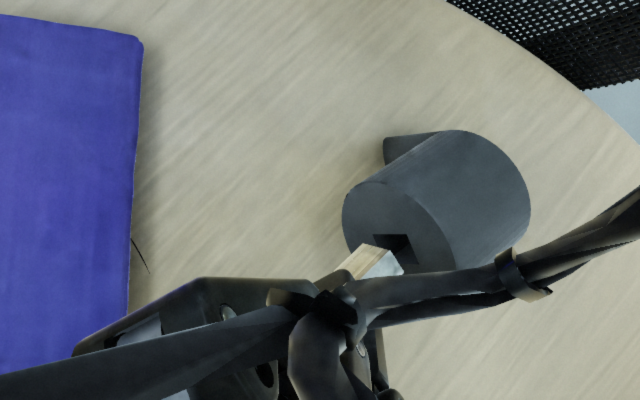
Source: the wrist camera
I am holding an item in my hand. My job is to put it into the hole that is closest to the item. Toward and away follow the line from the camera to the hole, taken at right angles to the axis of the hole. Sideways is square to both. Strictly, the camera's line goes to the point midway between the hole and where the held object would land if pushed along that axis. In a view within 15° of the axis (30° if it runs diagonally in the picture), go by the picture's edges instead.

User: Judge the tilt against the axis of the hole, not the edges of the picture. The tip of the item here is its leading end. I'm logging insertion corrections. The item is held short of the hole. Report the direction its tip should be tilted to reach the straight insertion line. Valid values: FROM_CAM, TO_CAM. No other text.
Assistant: FROM_CAM
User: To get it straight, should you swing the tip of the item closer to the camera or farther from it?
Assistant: farther
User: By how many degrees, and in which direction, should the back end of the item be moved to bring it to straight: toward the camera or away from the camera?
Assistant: 13.4°, toward the camera
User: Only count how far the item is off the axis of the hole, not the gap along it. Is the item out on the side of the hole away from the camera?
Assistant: No
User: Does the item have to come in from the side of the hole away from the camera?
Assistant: No
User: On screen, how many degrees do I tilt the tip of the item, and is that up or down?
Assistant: 6.5°, down
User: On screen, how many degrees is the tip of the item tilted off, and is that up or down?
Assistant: 6.5°, up
